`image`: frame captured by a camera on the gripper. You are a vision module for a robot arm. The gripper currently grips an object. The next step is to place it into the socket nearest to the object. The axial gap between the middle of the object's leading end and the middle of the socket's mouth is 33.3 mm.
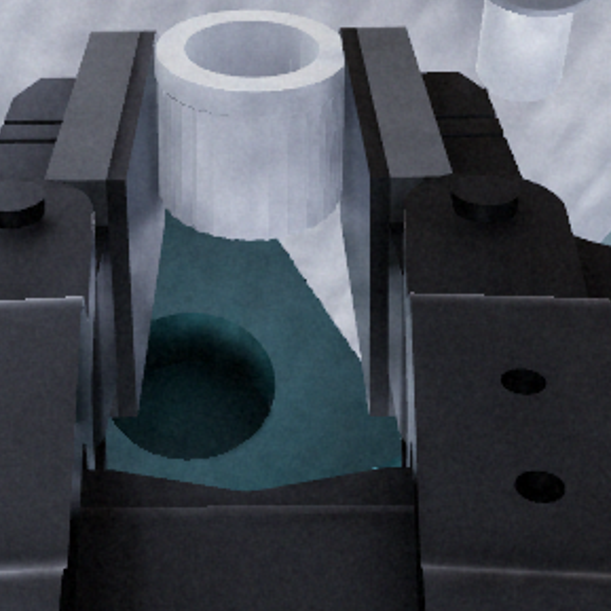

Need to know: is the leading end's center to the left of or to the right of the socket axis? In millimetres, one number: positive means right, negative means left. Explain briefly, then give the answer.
Leading end at [250, 194], socket at [189, 383]
Gap along the axis ≈ 33.3 mm
Pushed straight in, it lands at [249, 385]
Its miss has a component of 59.8 px right
Scale that way ≈ 8.59 px/mm
Offset = 59.8 / 8.59 = 7.0 mm
Answer: 7.0
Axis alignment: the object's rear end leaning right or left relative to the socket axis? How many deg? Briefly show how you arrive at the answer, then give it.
Leading end at [250, 194]
10 mm back along its center line: [251, 107]
If it were straight, that would be at [250, 126]
The difference has a component of 1.8 px right
At about 10.05 px/mm, that's 1.8 / 10.05 = 0.2 mm
Its rear end leans asin(0.2 / 10) = 1° that way, so its leading end points left
Answer: right, 1 degree
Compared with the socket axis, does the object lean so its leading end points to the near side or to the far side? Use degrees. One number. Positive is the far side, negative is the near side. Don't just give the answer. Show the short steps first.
If it were straight, the object would be seen about 41° from end-on
It's seen about 60° from end-on
Its rear end leans 60 - 41 = 19° to the far side, so its leading end points to the near side
Answer: -19
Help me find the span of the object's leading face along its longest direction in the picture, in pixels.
183 px
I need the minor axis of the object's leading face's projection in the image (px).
94 px
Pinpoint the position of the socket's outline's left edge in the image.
[104, 384]
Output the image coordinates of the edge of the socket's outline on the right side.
[275, 381]
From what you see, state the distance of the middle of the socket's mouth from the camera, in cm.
18.6 cm
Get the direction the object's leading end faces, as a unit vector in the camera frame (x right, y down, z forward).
[0.00, 0.94, 0.35]
